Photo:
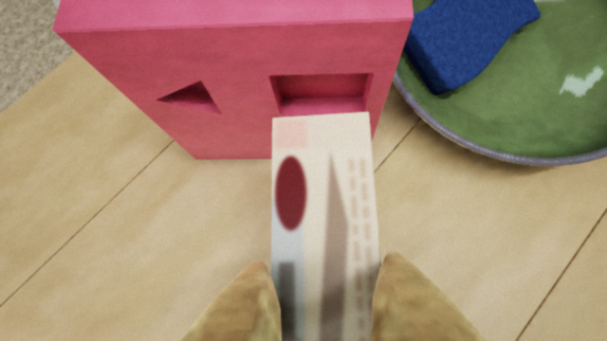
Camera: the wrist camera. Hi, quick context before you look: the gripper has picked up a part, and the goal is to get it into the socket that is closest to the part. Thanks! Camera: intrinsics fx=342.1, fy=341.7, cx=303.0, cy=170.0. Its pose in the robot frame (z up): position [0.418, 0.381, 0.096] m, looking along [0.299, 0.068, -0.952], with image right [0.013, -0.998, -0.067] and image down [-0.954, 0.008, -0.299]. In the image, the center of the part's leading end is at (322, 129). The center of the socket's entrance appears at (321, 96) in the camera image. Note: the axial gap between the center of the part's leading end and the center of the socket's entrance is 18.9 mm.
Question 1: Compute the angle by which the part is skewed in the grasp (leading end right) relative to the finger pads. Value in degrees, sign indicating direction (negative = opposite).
+1

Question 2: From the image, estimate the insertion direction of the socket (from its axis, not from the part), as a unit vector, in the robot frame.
[1.00, 0.00, 0.00]

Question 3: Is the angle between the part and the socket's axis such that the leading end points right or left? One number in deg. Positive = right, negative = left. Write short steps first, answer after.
Leading end at (322, 129)
50 mm back along its center line: (325, 222)
If it were straight, that would be at (322, 222)
The difference has a component of 3.1 px right
At about 2.01 px/mm, that's 3.1 / 2.01 = 1.5 mm
Its back end leans asin(1.5 / 50) = 2° that way, so its leading end points left
So: -2

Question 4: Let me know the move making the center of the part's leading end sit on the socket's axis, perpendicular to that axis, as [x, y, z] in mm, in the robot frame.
[0.0, 0.3, 2.0]

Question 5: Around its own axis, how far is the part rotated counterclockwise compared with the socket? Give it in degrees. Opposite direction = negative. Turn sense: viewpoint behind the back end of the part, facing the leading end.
+3

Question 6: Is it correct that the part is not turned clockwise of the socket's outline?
Yes

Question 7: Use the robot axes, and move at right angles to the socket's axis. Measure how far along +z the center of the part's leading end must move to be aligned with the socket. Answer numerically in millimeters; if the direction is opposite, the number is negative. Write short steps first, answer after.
Move right ≈ -0.4 mm, along [0.00, -1.00, -0.02]
Move farther from the camera ≈ -1.9 mm, along [0.00, 0.02, -1.00]
z: -0.4 × -0.02 + -1.9 × -1.0 = 1.9 mm
So: +1.9

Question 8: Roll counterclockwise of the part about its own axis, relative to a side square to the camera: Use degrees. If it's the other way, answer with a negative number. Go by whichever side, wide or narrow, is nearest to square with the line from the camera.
+2

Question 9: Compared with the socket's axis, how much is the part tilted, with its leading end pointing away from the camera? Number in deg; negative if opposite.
-1
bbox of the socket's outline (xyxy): [268, 72, 374, 115]
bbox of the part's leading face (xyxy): [272, 110, 369, 144]
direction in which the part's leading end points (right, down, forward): [-0.02, -0.96, 0.29]
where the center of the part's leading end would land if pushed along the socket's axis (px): (322, 98)
